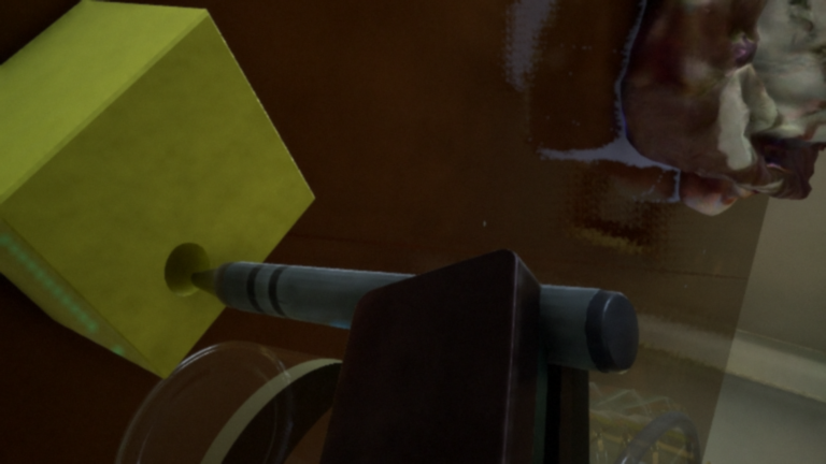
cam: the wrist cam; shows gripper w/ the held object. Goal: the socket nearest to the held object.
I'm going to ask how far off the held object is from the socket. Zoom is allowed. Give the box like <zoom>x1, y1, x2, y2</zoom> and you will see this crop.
<zoom>140, 180, 340, 380</zoom>
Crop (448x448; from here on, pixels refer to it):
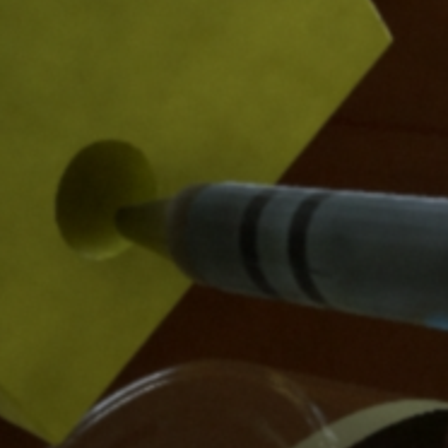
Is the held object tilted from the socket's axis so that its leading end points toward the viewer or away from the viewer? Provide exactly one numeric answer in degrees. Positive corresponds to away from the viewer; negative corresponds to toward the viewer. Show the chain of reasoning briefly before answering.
If it were straight, the held object would be seen about 42° from end-on
It's seen about 30° from end-on
Its back end leans 42 - 30 = 12° toward the viewer, so its leading end points away from the viewer
Answer: 12
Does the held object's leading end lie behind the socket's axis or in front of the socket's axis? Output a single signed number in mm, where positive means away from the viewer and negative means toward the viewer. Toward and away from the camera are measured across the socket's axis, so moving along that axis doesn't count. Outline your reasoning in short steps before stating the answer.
Leading end at (126, 221), socket at (107, 197)
Gap along the axis ≈ 1.5 mm
Pushed straight in, it lands at (114, 217)
Its miss has a component of 14.2 px away from the viewer
Scale that way ≈ 10.05 px/mm
Offset = 14.2 / 10.05 = 1.4 mm
Answer: 1.4
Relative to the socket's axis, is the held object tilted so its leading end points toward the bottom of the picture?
yes
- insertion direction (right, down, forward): [-0.80, -0.22, 0.56]
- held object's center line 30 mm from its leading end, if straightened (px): (410, 334)
